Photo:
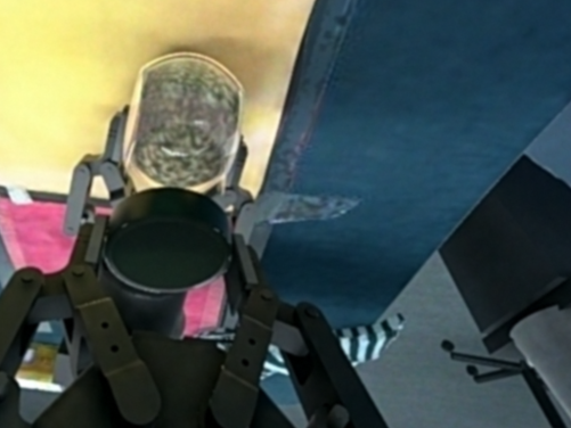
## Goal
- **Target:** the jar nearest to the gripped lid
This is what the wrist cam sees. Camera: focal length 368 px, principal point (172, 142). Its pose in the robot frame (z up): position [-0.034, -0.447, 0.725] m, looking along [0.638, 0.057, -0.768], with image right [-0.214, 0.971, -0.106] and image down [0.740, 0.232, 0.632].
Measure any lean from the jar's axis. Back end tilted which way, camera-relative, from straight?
Toward the camera.

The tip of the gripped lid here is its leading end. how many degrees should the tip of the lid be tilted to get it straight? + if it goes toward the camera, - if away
+3°

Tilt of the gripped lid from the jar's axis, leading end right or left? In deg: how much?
5° left

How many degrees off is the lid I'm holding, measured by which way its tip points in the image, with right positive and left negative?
-5°

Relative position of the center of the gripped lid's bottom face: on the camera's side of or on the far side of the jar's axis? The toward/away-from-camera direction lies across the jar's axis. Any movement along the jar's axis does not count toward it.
Far side

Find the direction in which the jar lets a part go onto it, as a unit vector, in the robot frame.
[0.00, 0.00, -1.00]

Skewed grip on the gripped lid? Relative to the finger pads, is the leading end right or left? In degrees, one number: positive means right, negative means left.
0

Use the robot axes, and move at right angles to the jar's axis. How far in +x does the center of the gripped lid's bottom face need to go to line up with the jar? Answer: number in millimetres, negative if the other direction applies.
-6.0

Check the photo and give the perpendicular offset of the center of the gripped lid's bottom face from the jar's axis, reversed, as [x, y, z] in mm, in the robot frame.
[-6.0, -1.2, 0.0]

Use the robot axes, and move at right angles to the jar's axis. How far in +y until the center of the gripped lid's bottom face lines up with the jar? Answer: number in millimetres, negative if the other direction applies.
-1.2
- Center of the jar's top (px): (176, 170)
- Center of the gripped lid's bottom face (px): (168, 229)
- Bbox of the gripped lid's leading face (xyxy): [107, 185, 229, 265]
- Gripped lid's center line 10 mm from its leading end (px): (168, 244)
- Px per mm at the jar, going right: 1.6
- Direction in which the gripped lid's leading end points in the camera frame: [0.01, -0.60, 0.80]
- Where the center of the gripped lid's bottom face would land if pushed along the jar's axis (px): (175, 177)
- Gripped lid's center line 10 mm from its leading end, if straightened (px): (166, 245)
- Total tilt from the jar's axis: 6°
